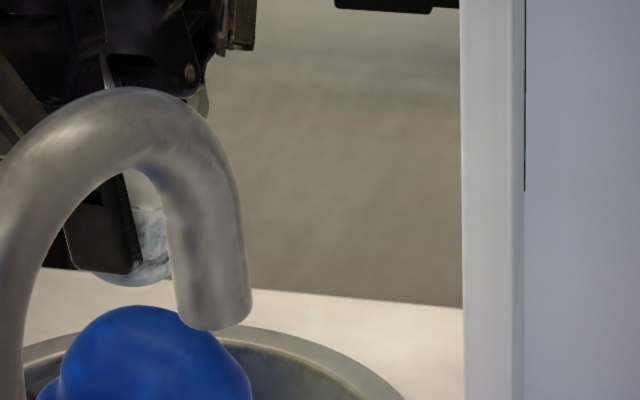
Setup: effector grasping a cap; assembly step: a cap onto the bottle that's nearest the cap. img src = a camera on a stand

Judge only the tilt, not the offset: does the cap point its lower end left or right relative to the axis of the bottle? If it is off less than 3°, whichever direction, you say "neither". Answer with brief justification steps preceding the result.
Lower end at (128, 259)
20 mm back along its center line: (135, 201)
If it were straight, that would be at (123, 196)
The difference has a component of 11.8 px right
At about 3.66 px/mm, that's 11.8 / 3.66 = 3.2 mm
Its upper end leans asin(3.2 / 20) = 9° that way, so its lower end points left
Answer: Left

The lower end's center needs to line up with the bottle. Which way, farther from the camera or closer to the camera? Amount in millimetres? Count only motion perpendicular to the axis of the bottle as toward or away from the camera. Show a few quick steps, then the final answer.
Lower end at (128, 259), bottle at (138, 316)
Gap along the axis ≈ 17.3 mm
Pushed straight on, it lands at (132, 312)
Its miss has a component of 4.6 px farther from the camera
Scale that way ≈ 1.85 px/mm
Offset = 4.6 / 1.85 = 2.5 mm
Answer: Closer, 2.5 mm

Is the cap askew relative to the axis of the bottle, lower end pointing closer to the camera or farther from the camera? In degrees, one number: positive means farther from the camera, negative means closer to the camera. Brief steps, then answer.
Lower end at (128, 259)
20 mm back along its center line: (135, 201)
If it were straight, that would be at (123, 196)
The difference has a component of 4.9 px closer to the camera
At about 1.75 px/mm, that's 4.9 / 1.75 = 2.8 mm
Its upper end leans asin(2.8 / 20) = 8° that way, so its lower end points farther from the camera
Answer: 8

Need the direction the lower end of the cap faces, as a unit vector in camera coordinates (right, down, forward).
[-0.14, 0.80, 0.58]
